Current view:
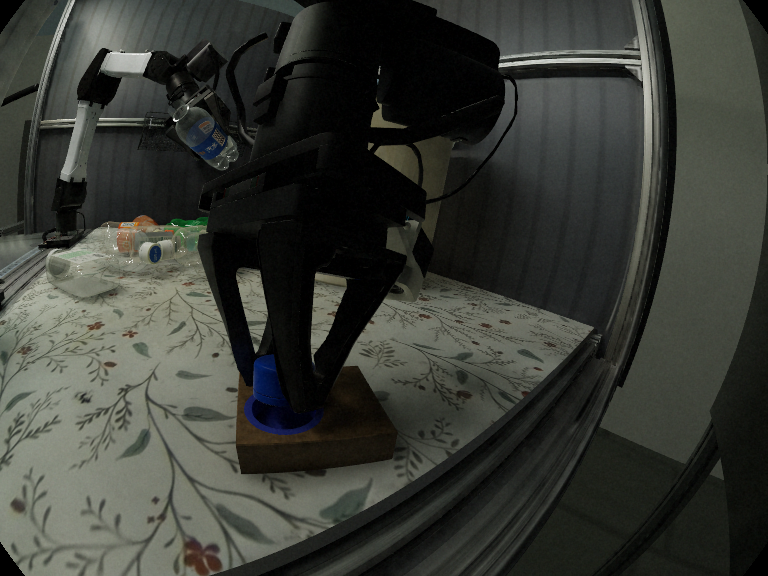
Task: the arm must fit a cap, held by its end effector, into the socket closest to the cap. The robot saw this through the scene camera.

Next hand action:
Swing the cap's back end 14° toward the viewer, pivoting on its bottom. Move the cap 2 mm toward the viewer. Then guide it straight in.

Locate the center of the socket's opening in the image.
(283, 408)

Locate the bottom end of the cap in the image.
(284, 395)

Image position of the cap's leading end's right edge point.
(314, 395)

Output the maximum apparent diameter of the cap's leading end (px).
62 px

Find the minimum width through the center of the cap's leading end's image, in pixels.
22 px

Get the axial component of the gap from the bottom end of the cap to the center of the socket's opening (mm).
6 mm

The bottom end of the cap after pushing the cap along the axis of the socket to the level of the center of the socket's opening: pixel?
(284, 405)

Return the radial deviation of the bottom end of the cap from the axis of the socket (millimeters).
2 mm
